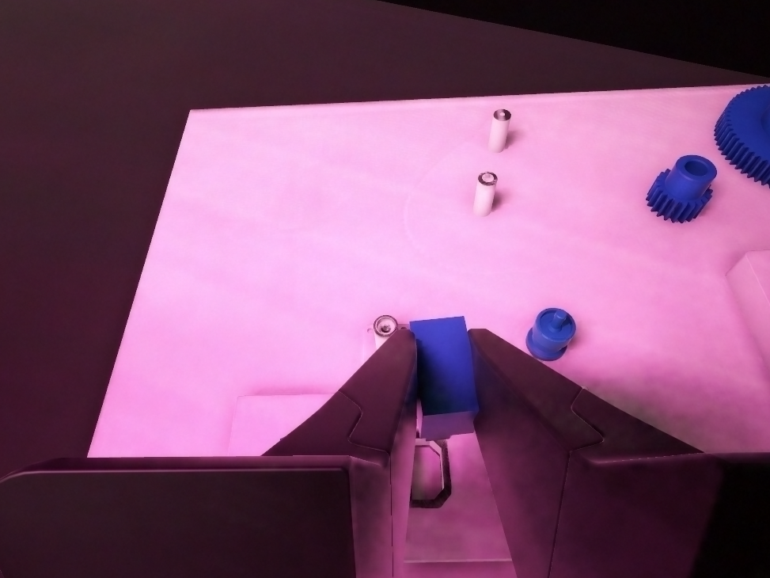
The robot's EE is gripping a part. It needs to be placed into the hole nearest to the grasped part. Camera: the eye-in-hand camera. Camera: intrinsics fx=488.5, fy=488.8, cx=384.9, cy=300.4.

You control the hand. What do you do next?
Twist the part 5° clockwise, as seen from its top. Move the part 2 mm to the left and 7 mm toward the bottom of the picture. Then slide it straight in.
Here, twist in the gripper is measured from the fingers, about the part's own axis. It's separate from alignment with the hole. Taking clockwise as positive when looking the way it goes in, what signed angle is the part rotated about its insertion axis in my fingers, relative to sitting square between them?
-6°
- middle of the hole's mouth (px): (426, 467)
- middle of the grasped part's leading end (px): (436, 406)
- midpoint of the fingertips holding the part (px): (436, 351)
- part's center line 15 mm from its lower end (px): (440, 384)
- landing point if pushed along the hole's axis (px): (431, 442)
